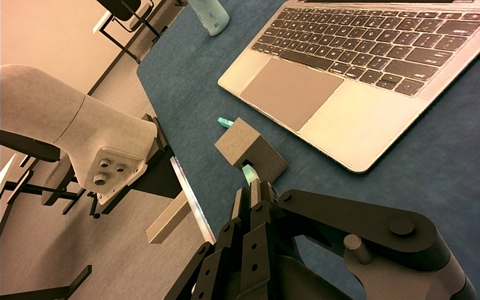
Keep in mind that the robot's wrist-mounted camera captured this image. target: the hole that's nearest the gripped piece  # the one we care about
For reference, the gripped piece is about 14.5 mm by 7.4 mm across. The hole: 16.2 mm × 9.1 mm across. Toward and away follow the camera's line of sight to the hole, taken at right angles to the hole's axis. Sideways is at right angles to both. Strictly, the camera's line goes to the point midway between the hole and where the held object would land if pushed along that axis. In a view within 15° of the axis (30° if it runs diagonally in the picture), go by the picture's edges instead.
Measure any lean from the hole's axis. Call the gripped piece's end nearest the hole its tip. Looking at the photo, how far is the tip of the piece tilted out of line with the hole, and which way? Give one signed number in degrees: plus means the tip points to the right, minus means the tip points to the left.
15.5°

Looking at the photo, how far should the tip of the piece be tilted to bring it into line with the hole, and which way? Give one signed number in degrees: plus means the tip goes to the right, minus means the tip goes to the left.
-15.5°

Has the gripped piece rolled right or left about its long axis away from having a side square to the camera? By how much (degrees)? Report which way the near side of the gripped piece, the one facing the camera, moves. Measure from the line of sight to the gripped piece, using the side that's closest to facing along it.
Unclear from this view: probably between 30.0 deg left and 2.0 deg left. A closer look or another angle would help.

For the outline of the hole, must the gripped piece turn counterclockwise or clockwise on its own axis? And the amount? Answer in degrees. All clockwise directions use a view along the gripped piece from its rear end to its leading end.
Can't tell exactly from this view: probably between 7.0 deg clockwise and 21.0 deg counterclockwise. I'd look again from closer, or from another side.
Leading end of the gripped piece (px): [248, 169]
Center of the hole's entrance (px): [247, 165]
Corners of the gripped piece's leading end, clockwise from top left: [241, 168], [248, 163], [255, 170], [249, 173]
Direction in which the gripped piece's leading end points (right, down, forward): [-0.31, -0.68, 0.67]
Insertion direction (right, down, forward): [-0.54, -0.54, 0.65]
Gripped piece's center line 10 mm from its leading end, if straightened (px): [254, 175]
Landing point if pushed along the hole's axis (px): [245, 165]
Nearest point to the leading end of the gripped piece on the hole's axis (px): [250, 168]
